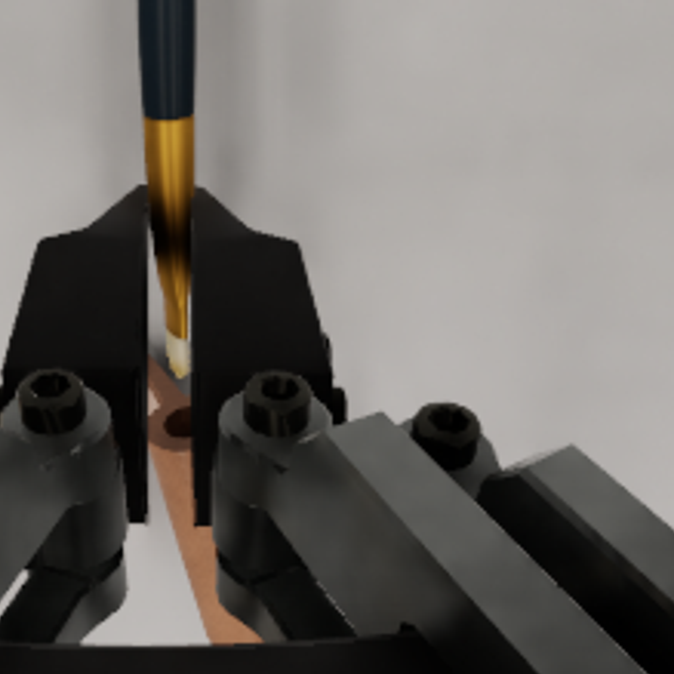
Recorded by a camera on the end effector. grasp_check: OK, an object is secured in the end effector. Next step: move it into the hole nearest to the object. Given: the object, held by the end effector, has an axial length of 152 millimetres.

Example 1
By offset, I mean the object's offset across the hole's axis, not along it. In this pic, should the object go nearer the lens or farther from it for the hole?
Nearer
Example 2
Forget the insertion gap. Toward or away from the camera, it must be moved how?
Toward the camera
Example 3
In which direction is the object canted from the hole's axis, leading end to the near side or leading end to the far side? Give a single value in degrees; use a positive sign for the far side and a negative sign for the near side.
0
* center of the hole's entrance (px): (188, 421)
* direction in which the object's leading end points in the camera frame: [-0.02, 0.89, 0.46]
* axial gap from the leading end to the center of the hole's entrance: 8.3 mm
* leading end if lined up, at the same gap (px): (178, 382)
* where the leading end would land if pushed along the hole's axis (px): (188, 415)
